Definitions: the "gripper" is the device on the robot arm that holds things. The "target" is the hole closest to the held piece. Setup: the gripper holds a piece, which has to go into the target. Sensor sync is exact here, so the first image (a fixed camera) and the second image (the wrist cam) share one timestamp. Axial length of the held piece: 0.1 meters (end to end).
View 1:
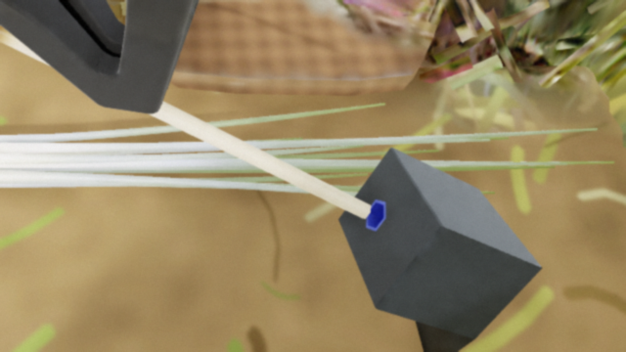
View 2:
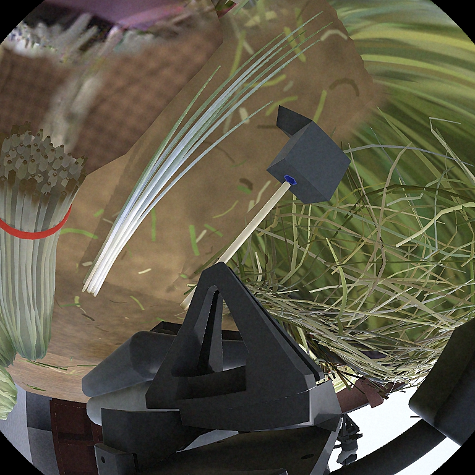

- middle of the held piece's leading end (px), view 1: x=366, y=211
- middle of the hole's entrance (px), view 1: x=375, y=215
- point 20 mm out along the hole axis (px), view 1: x=318, y=192
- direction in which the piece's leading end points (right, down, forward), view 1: [0.83, 0.41, 0.38]
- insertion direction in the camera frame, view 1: [0.83, 0.34, 0.45]
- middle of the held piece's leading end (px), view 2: x=287, y=183
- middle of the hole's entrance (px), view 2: x=290, y=179
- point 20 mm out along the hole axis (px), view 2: x=273, y=203
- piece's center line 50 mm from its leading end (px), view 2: x=237, y=243
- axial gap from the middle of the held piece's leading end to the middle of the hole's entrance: 3.5 mm
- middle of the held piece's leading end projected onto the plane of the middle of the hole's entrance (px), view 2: x=290, y=180
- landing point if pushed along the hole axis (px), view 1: x=375, y=215

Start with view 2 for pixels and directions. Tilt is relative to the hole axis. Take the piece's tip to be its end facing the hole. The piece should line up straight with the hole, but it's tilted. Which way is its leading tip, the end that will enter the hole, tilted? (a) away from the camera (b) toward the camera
a

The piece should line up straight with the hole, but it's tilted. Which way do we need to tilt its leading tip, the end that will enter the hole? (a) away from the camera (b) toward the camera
b

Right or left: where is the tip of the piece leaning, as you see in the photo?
right

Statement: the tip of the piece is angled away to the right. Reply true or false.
true

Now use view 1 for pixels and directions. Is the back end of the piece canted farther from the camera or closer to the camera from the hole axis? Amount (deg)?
farther, 4°

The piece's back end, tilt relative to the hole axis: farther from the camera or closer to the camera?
farther
